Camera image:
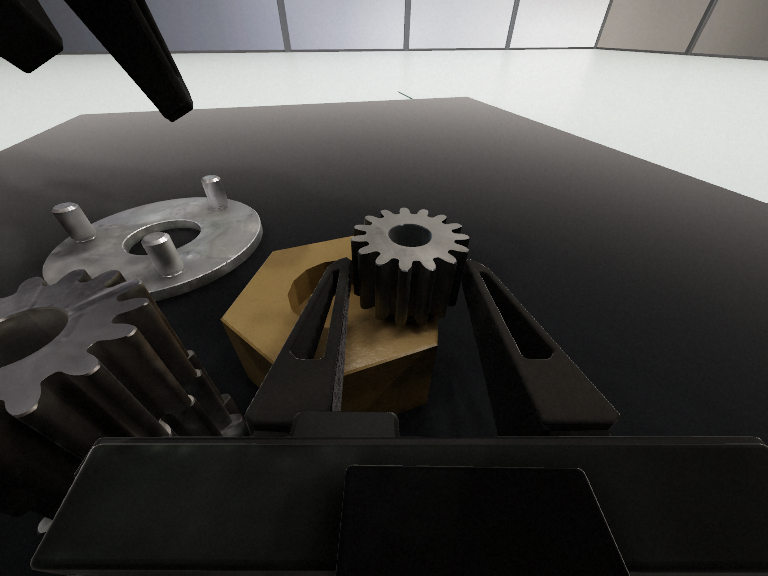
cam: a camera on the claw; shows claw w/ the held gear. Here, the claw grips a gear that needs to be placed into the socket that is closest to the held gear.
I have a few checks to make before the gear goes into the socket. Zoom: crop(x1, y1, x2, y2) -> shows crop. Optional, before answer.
crop(220, 130, 600, 510)
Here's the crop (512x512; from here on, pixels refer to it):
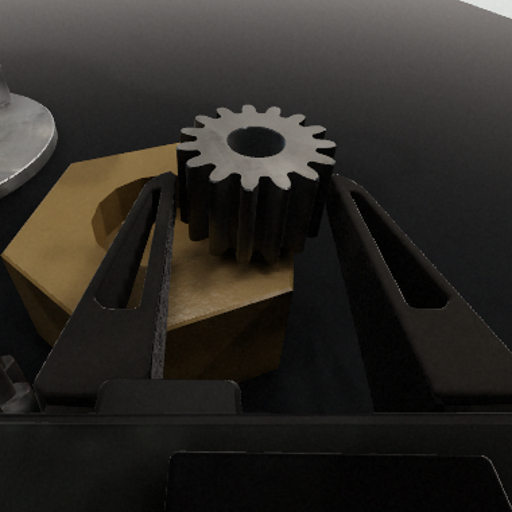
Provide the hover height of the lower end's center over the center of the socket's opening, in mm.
5
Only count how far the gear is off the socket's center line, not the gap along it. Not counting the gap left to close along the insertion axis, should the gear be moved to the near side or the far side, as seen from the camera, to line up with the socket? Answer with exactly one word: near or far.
far
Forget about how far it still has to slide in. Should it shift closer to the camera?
No
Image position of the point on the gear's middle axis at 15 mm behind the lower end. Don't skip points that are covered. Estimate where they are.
[253, 173]
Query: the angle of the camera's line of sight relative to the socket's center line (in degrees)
50
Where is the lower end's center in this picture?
[250, 213]
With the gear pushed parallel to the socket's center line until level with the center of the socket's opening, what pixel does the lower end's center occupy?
[249, 225]
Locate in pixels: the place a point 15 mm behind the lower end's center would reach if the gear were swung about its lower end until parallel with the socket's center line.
[252, 172]
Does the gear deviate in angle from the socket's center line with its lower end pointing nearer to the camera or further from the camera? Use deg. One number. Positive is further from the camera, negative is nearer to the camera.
+1
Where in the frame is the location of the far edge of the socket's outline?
[166, 174]
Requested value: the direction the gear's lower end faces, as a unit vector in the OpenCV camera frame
[-0.02, 0.75, 0.66]
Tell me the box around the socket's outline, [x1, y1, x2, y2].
[92, 174, 231, 265]
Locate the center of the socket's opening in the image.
[162, 214]
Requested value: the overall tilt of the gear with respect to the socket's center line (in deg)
1
